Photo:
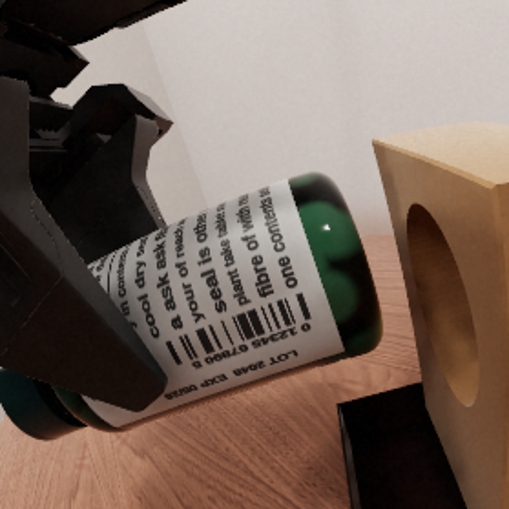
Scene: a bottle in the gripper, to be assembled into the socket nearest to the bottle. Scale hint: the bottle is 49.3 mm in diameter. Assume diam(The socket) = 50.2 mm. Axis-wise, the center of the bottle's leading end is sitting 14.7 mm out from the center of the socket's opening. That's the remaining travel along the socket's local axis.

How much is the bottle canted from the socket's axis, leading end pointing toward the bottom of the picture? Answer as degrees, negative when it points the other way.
-2
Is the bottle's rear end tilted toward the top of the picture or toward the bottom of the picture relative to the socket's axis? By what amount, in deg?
Down, 2 degrees
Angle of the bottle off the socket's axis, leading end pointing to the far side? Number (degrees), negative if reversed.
0
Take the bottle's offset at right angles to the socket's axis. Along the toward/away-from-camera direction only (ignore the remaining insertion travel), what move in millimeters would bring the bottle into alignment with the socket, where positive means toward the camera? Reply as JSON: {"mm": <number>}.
{"mm": 10}
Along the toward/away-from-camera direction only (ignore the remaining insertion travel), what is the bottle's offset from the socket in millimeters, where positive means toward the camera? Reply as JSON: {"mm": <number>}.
{"mm": -10}
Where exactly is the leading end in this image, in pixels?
(359,255)
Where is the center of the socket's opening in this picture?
(439,305)
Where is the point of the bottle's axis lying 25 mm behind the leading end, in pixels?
(267,285)
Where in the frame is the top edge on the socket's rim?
(411,205)
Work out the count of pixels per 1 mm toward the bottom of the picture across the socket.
4.1
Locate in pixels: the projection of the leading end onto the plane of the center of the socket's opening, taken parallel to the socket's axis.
(413,242)
